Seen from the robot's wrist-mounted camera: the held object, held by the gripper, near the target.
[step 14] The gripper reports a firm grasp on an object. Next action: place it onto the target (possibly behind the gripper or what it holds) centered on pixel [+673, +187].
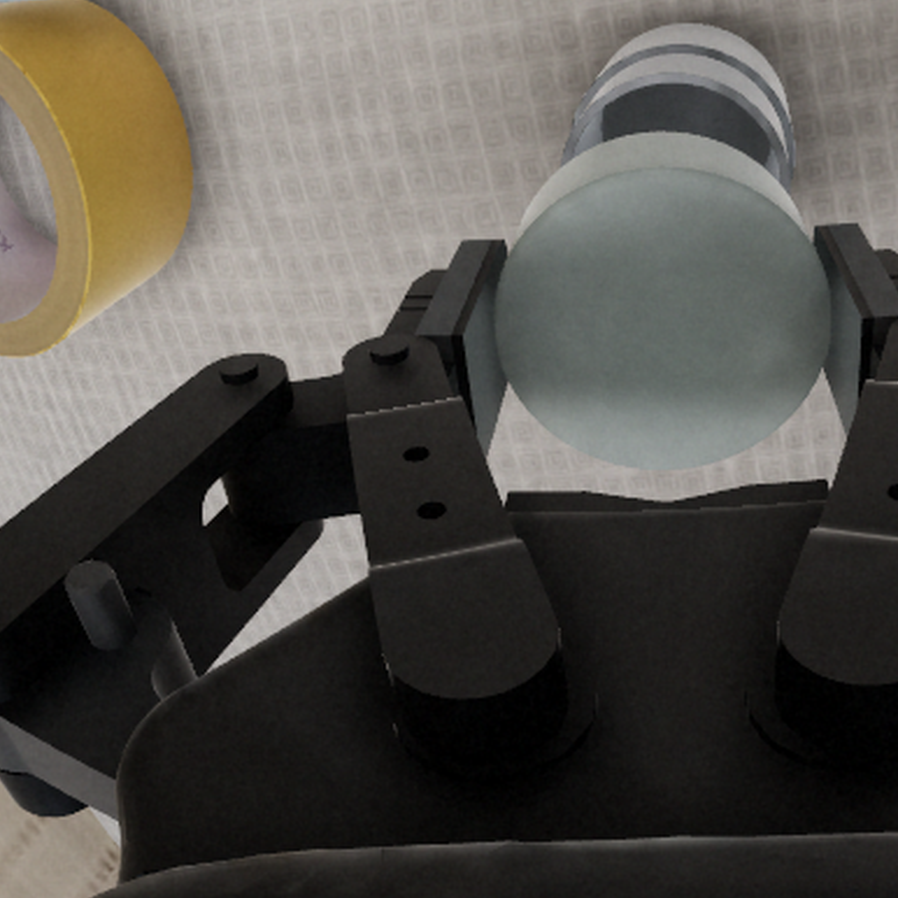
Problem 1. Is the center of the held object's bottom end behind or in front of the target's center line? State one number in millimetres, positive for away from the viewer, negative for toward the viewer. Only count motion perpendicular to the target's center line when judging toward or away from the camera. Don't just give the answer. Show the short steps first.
Leading end at [661, 276], target at [673, 187]
Gap along the axis ≈ 23.8 mm
Pushed straight on, it lands at [672, 227]
Its miss has a component of 39.8 px away from the viewer
Scale that way ≈ 4.84 px/mm
Offset = 39.8 / 4.84 = 8.2 mm
Answer: +8.2

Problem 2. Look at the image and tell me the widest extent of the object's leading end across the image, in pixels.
298 px

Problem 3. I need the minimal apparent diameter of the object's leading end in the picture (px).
272 px

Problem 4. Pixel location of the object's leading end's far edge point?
[633, 402]

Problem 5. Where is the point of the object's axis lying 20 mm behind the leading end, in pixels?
[663, 327]

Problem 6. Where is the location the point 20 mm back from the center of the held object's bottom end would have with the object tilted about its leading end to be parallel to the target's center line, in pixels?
[650, 328]
